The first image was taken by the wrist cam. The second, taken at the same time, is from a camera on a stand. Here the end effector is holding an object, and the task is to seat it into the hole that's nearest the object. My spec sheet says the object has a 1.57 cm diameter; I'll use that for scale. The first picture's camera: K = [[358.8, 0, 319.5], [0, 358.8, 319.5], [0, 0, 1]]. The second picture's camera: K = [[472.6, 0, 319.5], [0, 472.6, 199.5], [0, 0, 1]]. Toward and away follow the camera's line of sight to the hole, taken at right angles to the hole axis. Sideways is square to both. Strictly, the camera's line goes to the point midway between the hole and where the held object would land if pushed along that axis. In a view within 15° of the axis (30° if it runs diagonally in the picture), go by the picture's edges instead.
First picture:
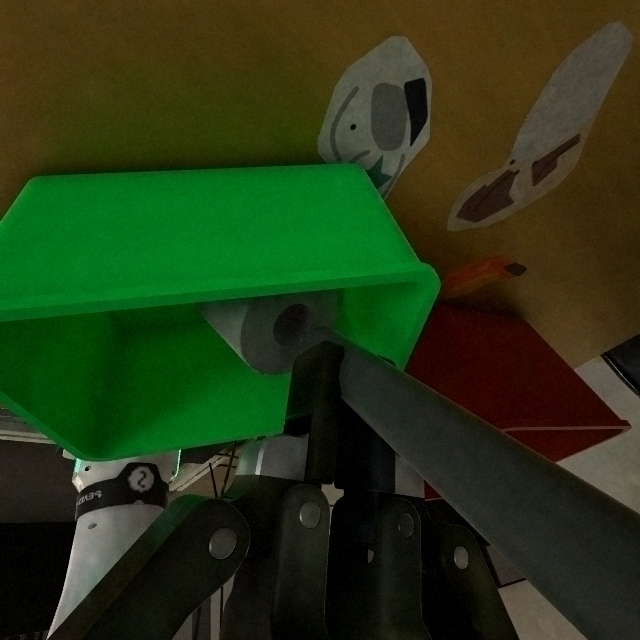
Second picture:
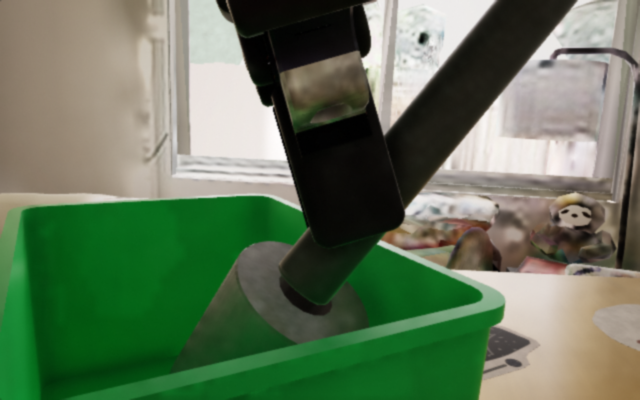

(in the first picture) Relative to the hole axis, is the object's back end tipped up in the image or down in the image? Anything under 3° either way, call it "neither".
neither

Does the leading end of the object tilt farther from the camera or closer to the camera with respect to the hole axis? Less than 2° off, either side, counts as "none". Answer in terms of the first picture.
Farther

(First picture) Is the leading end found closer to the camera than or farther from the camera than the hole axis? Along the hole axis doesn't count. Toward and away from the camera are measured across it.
Farther

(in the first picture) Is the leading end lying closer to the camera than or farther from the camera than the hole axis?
Farther
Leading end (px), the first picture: (318, 345)
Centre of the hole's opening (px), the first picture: (293, 325)
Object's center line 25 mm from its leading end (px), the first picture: (348, 369)
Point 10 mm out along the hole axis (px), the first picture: (309, 338)
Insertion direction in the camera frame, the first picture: [-0.61, -0.42, 0.67]
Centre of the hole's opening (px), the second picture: (306, 292)
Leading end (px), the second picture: (299, 287)
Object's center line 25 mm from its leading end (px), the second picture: (362, 210)
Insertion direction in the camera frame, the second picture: [-0.51, 0.77, 0.39]
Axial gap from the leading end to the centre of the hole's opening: 6.7 mm
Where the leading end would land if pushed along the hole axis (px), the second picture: (287, 305)
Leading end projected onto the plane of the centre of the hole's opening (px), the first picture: (308, 337)

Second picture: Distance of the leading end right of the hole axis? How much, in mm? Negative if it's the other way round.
-2.1

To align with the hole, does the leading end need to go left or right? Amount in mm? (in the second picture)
2.1 mm right
